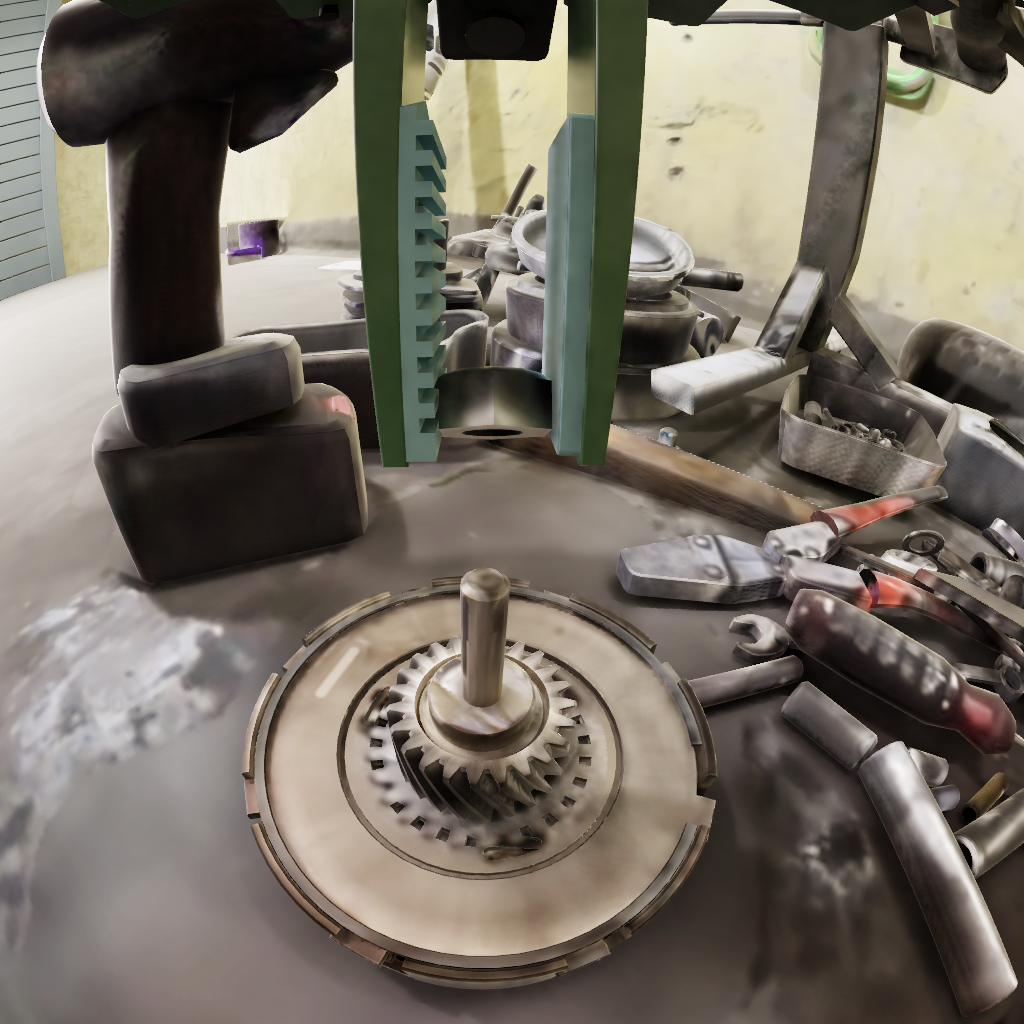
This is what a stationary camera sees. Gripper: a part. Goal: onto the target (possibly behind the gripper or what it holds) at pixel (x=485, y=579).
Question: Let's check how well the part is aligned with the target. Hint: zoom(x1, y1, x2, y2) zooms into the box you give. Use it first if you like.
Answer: zoom(270, 290, 600, 620)
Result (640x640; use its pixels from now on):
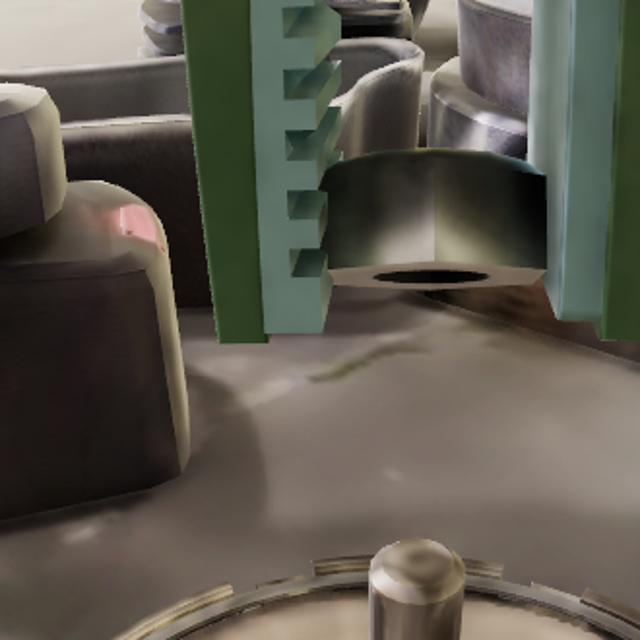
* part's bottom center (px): (431, 277)
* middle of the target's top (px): (417, 562)
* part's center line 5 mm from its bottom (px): (431, 213)
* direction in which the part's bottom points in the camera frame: [0.01, 1.00, 0.04]
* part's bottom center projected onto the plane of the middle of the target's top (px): (419, 560)
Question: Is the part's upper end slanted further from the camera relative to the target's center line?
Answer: yes
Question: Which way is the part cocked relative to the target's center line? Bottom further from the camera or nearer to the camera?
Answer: nearer
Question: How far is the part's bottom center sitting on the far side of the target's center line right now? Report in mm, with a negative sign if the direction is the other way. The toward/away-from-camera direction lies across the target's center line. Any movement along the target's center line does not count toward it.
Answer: 0
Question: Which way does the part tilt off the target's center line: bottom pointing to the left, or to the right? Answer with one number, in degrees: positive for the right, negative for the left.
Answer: 3
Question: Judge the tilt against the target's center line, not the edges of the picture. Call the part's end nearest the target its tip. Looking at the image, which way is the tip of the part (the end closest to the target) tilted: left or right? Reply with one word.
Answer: right
